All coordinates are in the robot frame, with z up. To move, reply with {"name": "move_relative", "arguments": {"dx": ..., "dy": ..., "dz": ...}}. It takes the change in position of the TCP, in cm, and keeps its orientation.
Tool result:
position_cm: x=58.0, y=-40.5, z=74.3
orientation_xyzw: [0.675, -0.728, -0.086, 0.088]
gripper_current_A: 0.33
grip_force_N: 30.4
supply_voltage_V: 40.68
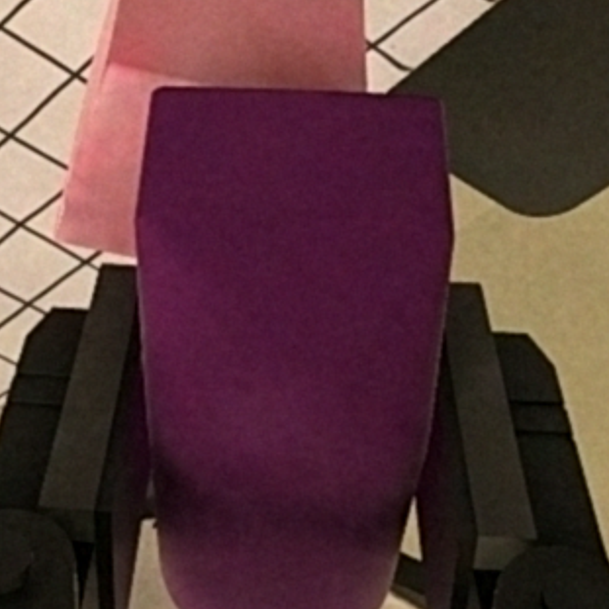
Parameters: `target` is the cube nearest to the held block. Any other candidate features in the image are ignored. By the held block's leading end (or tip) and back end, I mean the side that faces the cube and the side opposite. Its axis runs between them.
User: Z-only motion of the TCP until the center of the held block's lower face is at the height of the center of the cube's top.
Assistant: {"name": "move_relative", "arguments": {"dx": 0.0, "dy": 0.0, "dz": -1.0}}
